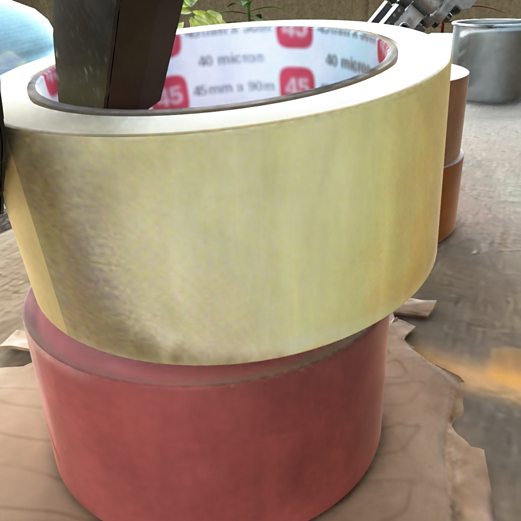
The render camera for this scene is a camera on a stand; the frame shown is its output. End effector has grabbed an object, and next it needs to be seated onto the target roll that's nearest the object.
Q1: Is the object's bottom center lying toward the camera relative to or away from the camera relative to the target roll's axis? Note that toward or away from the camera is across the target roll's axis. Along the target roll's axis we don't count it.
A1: toward
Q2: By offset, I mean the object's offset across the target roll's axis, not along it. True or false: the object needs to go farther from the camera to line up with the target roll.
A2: True
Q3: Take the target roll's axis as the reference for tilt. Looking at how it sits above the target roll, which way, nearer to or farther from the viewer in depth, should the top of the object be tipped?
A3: Away from the viewer
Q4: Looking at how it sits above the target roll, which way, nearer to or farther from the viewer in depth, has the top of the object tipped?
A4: Toward the viewer
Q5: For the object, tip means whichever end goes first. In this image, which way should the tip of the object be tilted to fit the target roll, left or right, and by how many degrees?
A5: Left, 4 degrees
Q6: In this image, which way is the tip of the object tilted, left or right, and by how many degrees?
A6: Right, 4 degrees
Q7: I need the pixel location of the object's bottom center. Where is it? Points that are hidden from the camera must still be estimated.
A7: (234, 239)
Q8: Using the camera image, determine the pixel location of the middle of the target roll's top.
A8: (209, 275)
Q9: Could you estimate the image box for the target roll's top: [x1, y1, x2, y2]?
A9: [22, 211, 390, 385]
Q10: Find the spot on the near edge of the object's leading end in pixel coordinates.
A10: (249, 366)
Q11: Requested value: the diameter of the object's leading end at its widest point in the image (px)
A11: 404 px
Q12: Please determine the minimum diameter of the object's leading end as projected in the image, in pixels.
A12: 197 px
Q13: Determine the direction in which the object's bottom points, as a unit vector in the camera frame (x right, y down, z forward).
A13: [0.08, 0.86, 0.50]
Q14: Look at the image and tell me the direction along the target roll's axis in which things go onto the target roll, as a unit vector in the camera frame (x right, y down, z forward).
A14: [0.03, 0.90, 0.43]
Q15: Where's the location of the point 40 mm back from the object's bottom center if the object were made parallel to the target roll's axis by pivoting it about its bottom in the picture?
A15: (226, 80)
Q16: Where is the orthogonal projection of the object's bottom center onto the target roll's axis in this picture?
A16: (206, 225)
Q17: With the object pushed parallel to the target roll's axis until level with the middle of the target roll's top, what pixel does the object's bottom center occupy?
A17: (237, 291)
